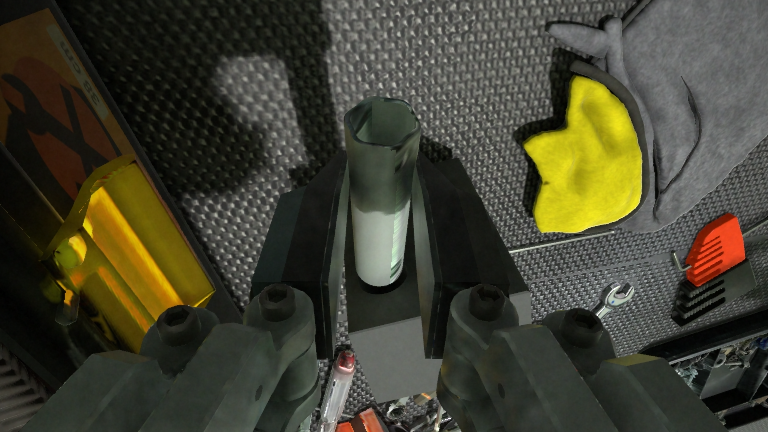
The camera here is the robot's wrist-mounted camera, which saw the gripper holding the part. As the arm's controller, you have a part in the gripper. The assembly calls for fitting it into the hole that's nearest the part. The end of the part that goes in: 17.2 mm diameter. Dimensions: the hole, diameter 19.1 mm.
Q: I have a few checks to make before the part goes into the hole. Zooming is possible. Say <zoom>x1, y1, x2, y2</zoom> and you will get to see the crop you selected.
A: <zoom>240, 70, 480, 310</zoom>
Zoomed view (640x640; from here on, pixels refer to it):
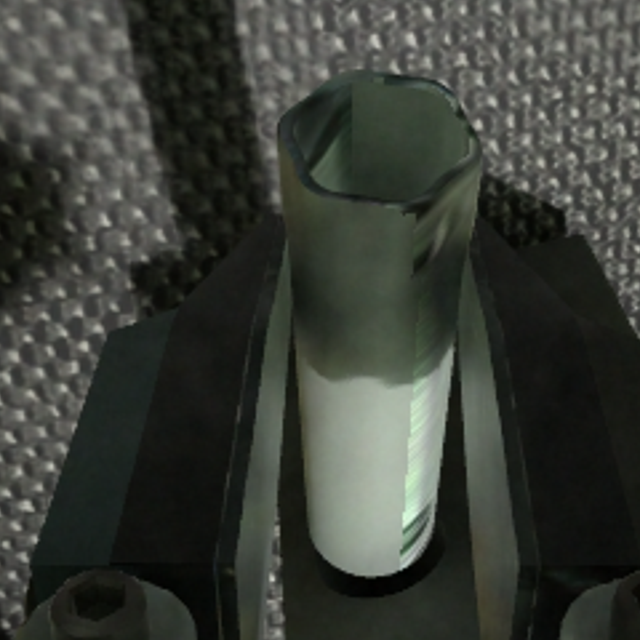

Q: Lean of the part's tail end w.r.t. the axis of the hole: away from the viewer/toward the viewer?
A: toward

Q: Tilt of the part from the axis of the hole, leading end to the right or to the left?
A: left

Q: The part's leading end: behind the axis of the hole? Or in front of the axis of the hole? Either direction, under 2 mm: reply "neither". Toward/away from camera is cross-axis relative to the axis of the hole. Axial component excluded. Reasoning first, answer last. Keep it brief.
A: Leading end at (370, 522), hole at (380, 547)
Gap along the axis ≈ 5.3 mm
Pushed straight in, it lands at (379, 549)
Its miss has a component of 1.9 px toward the viewer
Scale that way ≈ 4.87 px/mm
Offset = 1.9 / 4.87 = 0.4 mm
So: neither
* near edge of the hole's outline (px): (394, 594)
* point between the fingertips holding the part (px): (375, 238)
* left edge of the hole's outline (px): (315, 568)
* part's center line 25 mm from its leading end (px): (372, 426)
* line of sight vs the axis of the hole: 47°
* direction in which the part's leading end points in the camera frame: [-0.02, 0.56, 0.83]
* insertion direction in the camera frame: [0.22, 0.78, 0.58]
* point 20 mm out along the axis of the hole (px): (346, 439)
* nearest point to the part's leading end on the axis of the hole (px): (371, 520)
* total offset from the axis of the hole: 0.4 mm
